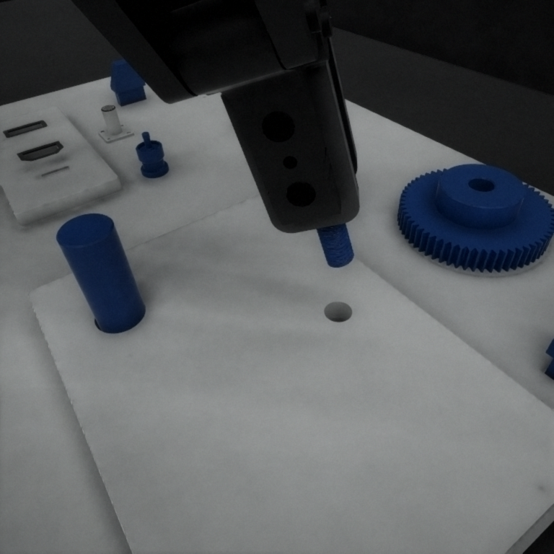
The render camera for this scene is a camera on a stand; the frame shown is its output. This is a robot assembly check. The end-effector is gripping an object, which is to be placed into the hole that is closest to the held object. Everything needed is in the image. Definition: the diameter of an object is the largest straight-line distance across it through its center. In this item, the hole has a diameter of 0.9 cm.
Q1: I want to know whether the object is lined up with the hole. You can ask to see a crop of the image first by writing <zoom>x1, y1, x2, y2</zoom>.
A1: <zoom>250, 200, 390, 340</zoom>
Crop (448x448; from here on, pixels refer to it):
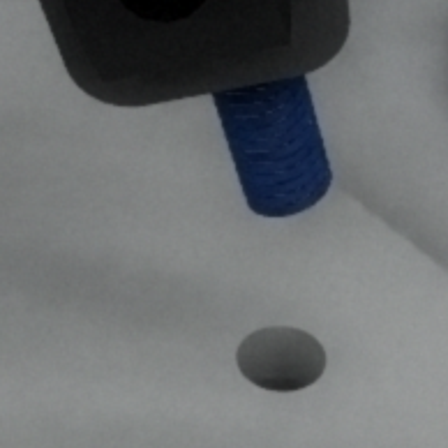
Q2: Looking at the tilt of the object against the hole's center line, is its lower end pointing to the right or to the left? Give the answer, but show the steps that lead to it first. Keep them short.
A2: Lower end at (288, 187)
10 mm back along its center line: (262, 102)
If it were straight, that would be at (293, 101)
The difference has a component of 31.2 px to the left
At about 11.48 px/mm, that's 31.2 / 11.48 = 2.7 mm
Its tail end leans asin(2.7 / 10) = 16° that way, so its lower end points to the right
Answer: Right
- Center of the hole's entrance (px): (281, 356)
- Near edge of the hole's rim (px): (279, 390)
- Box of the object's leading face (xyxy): [245, 158, 333, 217]
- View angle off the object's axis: 52°
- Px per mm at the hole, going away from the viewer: 7.2
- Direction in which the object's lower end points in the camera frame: [0.32, 0.72, 0.61]
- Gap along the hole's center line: 23.1 mm
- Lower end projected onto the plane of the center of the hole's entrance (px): (279, 356)
